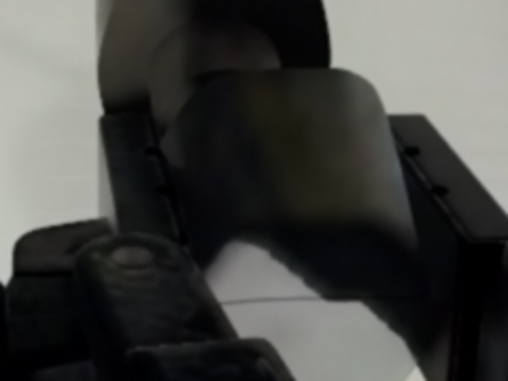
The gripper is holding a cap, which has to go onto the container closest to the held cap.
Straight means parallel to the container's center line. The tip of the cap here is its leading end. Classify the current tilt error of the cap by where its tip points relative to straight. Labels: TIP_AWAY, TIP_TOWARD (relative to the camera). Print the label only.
TIP_TOWARD
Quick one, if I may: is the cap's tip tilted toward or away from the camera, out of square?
Toward
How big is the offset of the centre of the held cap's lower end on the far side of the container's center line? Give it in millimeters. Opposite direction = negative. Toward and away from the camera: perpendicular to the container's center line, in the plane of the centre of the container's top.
7
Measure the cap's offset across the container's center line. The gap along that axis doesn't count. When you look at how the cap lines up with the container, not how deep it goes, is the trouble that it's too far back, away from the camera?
Yes
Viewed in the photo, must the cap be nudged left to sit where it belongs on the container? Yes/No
Yes
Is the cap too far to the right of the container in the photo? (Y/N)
Y
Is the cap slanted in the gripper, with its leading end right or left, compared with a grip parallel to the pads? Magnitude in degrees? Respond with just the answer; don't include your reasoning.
0 degrees
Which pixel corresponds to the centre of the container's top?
[225, 126]
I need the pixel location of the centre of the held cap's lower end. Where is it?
[267, 193]
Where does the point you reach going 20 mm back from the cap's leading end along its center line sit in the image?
[295, 328]
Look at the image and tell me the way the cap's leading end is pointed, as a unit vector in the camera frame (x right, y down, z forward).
[-0.01, -0.68, 0.73]
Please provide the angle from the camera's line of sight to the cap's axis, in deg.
52 degrees
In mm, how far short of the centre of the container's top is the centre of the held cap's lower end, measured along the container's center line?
6 mm
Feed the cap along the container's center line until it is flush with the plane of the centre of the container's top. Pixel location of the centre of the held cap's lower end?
[260, 161]
